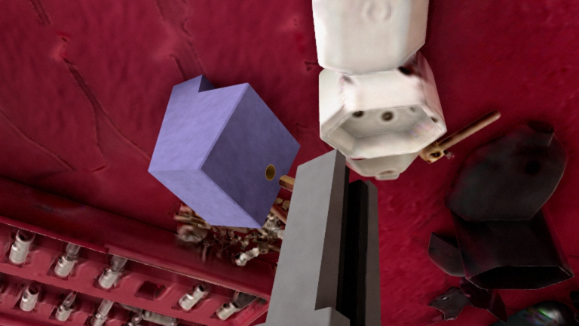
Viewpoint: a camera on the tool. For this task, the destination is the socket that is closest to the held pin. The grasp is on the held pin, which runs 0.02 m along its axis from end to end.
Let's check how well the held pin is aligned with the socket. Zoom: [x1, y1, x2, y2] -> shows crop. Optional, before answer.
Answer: [230, 140, 330, 240]
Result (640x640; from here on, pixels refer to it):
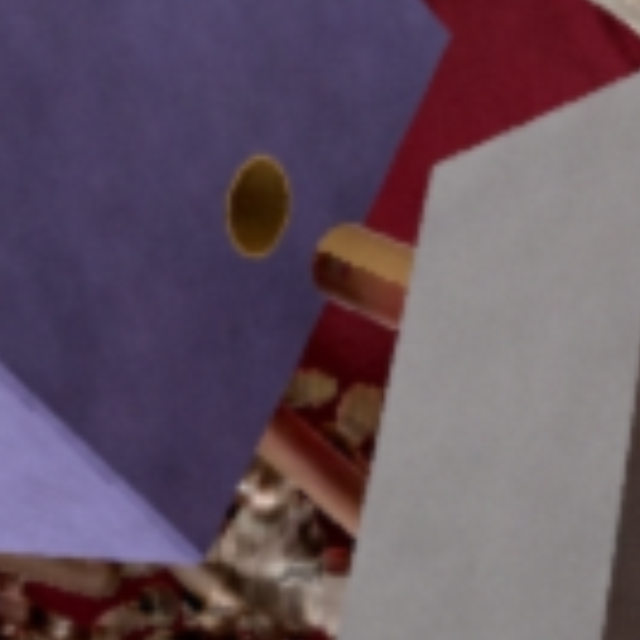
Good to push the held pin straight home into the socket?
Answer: No. Tilt the held pin's rear end 16.1° up in the image and 13.2° away from the camera, pivoting on its leading end. Move the held pin 2 mm up in the image and 2 mm away from the camera. Then slide it straight in.
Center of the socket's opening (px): (258, 206)
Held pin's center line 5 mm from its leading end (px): (391, 284)
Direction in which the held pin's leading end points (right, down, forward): [-0.57, -0.24, 0.79]
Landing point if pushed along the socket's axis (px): (227, 257)
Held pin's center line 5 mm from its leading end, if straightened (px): (411, 254)
